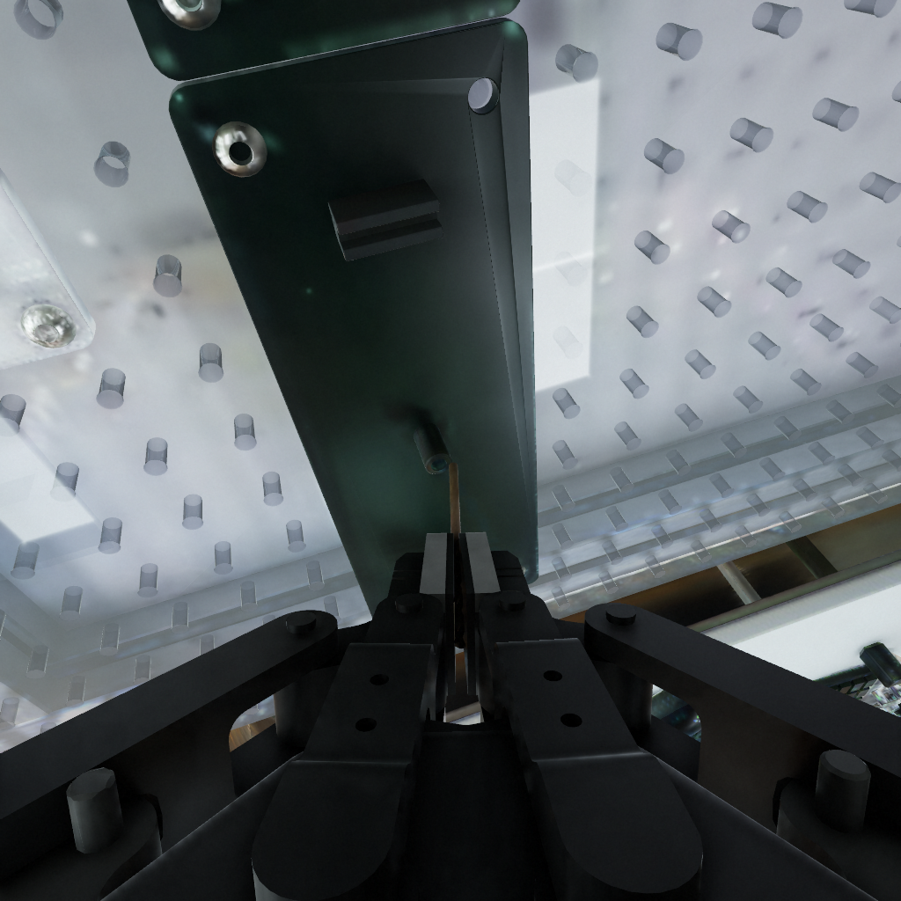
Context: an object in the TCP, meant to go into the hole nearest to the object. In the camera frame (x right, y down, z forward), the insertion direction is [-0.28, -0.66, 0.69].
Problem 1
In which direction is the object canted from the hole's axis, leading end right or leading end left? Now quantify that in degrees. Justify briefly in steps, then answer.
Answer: Leading end at (453, 465)
50 mm back along its center line: (458, 609)
If it were straight, that would be at (516, 613)
The difference has a component of 51.3 px left
At about 4.44 px/mm, that's 51.3 / 4.44 = 11.6 mm
Its rear end leans asin(11.6 / 50) = 13° that way, so its leading end points right
So: right, 13 degrees

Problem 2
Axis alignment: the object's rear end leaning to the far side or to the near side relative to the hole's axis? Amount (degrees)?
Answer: near side, 9 degrees

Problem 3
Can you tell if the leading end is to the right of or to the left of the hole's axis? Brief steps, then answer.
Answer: Leading end at (453, 465), hole at (438, 464)
Gap along the axis ≈ 0.7 mm
Pushed straight in, it lands at (452, 463)
Its miss has a component of 13.2 px right
Scale that way ≈ 3.5 px/mm
Offset = 13.2 / 3.5 = 3.8 mm
So: right

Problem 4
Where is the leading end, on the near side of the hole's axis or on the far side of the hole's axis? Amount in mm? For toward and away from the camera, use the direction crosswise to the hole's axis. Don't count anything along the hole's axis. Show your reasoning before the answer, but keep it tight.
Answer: Leading end at (453, 465), hole at (438, 464)
Gap along the axis ≈ 0.7 mm
Pushed straight in, it lands at (452, 463)
Its miss has a component of 3.9 px to the far side
Scale that way ≈ 2.39 px/mm
Offset = 3.9 / 2.39 = 1.6 mm
So: far side, 1.6 mm
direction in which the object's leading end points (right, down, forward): [-0.02, -0.62, 0.78]
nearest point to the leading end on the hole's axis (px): (439, 466)
